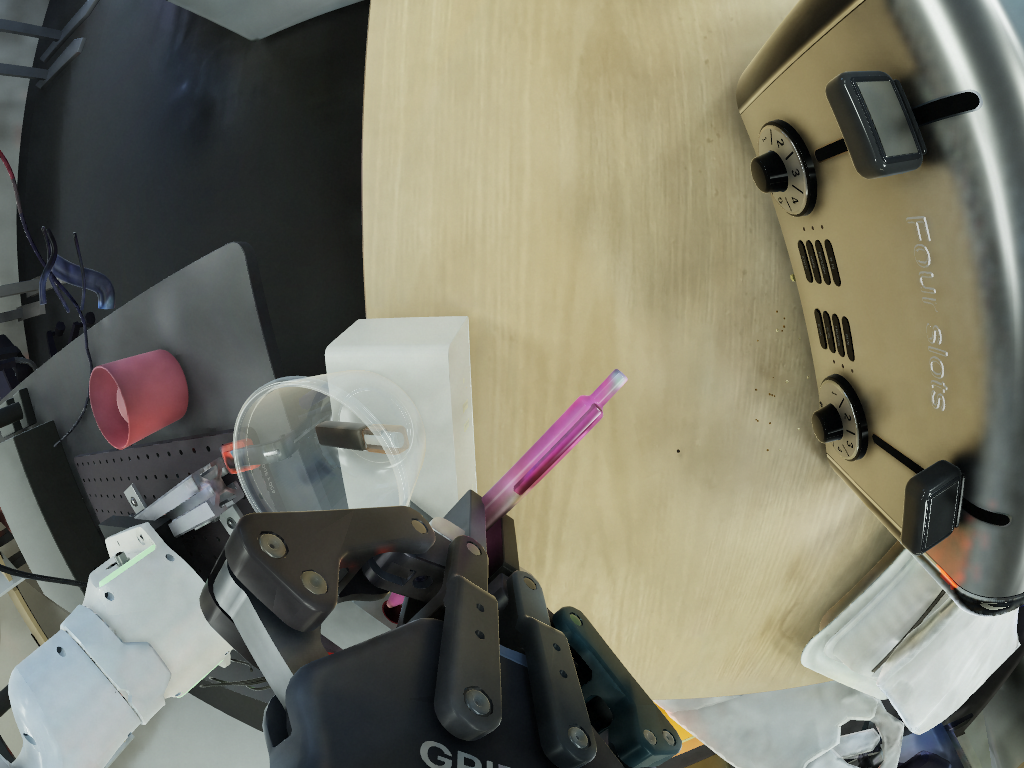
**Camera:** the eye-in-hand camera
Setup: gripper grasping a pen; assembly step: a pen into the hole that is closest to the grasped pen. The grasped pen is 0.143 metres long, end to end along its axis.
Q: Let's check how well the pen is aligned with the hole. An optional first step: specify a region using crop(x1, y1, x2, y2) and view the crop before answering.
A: crop(320, 550, 420, 650)
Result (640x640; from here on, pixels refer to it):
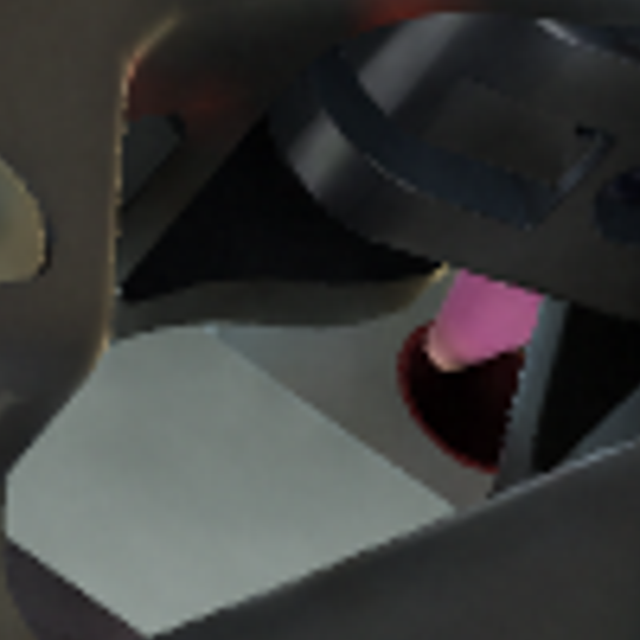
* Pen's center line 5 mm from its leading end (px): (476, 323)
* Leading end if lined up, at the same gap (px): (502, 377)
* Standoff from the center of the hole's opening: 3 mm

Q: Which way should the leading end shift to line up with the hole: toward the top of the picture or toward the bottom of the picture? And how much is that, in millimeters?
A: Down, 4 mm

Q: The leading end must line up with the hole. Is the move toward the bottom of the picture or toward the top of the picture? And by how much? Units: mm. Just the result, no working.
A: Down, 4 mm
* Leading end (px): (440, 355)

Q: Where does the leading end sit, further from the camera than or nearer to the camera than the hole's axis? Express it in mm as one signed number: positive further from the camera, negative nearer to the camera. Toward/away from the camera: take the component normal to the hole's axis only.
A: -3

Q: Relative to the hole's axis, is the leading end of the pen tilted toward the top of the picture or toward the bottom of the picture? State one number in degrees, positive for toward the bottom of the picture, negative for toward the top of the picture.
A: +2

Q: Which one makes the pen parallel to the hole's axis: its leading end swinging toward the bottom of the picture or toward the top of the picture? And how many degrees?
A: Up, 2°
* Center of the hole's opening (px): (479, 396)
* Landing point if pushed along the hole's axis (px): (417, 374)
